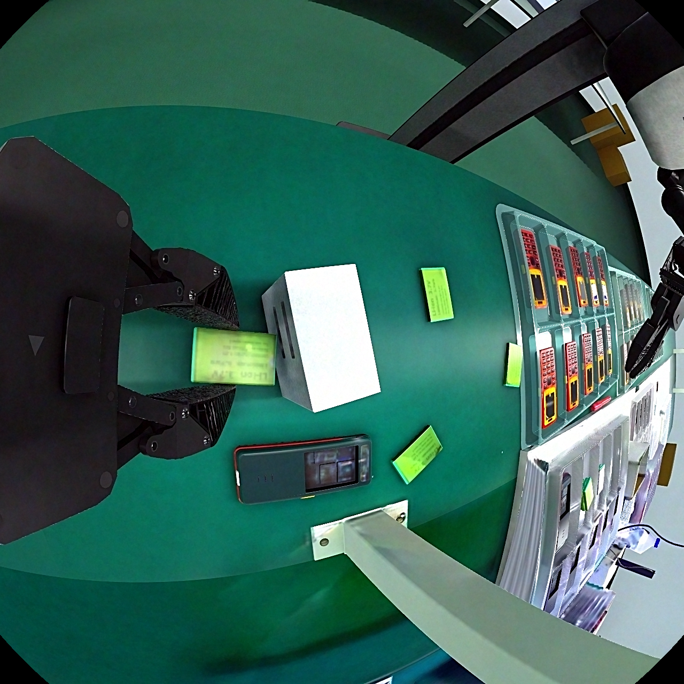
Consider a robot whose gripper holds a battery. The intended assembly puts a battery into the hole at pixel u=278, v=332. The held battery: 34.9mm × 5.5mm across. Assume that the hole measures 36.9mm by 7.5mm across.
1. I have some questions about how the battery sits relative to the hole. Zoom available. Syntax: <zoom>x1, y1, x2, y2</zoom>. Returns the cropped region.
<zoom>160, 240, 340, 420</zoom>
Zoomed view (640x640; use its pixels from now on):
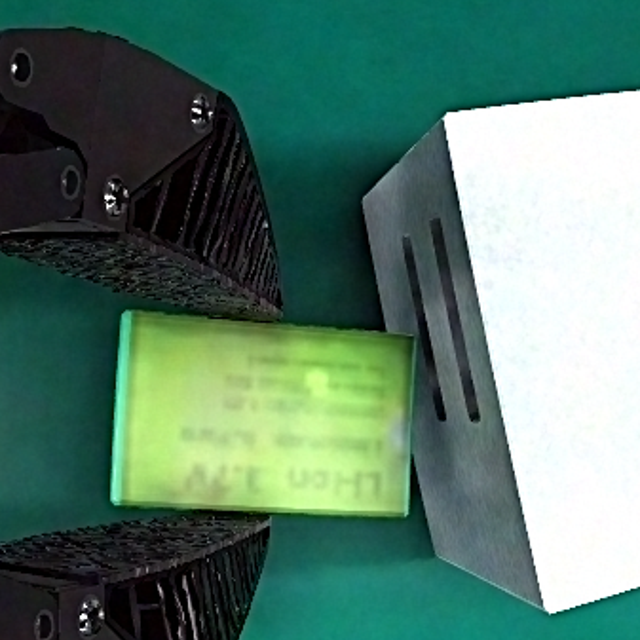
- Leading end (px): (410, 426)
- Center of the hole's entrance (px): (423, 327)
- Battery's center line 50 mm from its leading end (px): (147, 409)
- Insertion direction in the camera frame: [0.89, -0.20, 0.42]
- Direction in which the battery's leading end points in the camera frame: [0.88, 0.08, 0.48]
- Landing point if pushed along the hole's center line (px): (443, 419)
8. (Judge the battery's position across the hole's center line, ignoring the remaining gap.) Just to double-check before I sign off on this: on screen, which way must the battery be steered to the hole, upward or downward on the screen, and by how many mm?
Upward, 18 mm
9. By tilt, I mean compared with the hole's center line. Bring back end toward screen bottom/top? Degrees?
Toward screen bottom, 16°
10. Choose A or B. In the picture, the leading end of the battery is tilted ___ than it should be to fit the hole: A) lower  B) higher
A
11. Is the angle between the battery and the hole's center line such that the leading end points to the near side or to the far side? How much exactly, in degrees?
Far side, 4°
